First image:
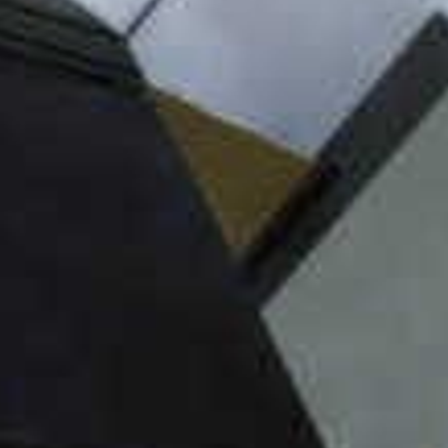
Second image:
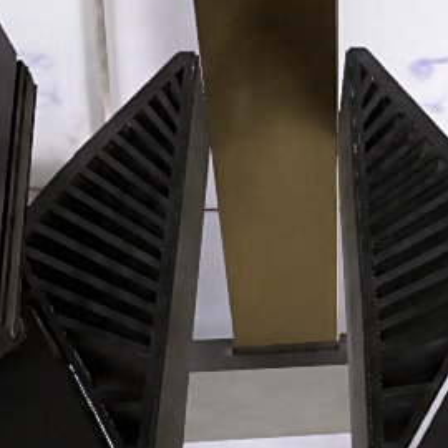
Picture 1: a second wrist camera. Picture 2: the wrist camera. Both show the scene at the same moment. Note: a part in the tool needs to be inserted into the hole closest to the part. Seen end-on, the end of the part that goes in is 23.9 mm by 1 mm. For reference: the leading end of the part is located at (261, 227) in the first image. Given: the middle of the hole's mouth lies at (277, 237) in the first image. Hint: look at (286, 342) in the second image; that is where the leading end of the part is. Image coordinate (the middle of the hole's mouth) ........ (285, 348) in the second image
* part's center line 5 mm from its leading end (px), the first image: (225, 210)
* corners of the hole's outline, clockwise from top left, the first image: (334, 158), (342, 171), (223, 313), (217, 299)
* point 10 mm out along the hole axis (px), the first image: (214, 215)
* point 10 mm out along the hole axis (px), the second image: (286, 328)
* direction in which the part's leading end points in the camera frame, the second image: [0.01, 0.80, 0.60]
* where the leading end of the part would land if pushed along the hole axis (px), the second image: (286, 347)
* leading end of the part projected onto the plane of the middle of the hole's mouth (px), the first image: (277, 233)
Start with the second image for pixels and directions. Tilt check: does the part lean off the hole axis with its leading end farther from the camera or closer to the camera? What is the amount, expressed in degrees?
13° closer
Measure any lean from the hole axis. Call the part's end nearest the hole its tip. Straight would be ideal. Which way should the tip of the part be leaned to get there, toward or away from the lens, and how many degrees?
Away from the lens, 13°
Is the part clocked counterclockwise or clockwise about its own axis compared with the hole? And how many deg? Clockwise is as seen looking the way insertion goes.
1° clockwise
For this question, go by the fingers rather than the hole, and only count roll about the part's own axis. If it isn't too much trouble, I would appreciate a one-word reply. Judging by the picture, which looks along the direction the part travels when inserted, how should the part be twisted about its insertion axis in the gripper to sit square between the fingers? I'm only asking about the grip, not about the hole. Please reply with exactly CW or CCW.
CW
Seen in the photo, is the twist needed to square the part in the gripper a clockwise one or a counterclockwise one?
It's a clockwise twist.
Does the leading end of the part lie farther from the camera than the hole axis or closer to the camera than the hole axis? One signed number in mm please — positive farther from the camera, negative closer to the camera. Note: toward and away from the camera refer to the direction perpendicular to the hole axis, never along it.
0
